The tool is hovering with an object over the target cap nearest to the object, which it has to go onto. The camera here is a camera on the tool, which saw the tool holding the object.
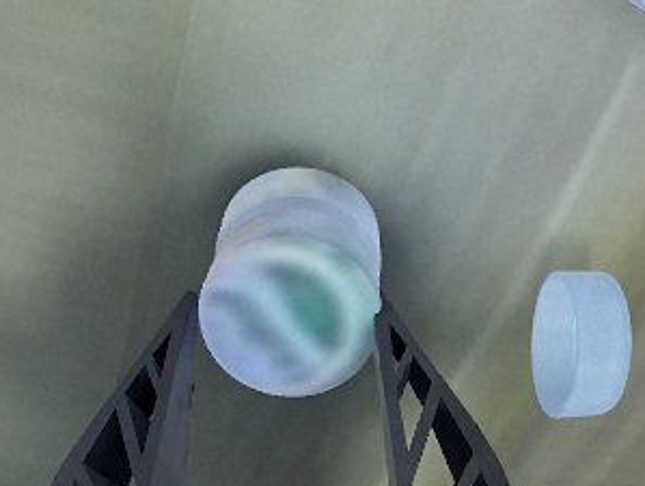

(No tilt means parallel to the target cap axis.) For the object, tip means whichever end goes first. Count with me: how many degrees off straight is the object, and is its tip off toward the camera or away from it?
12 degrees, away from the camera.
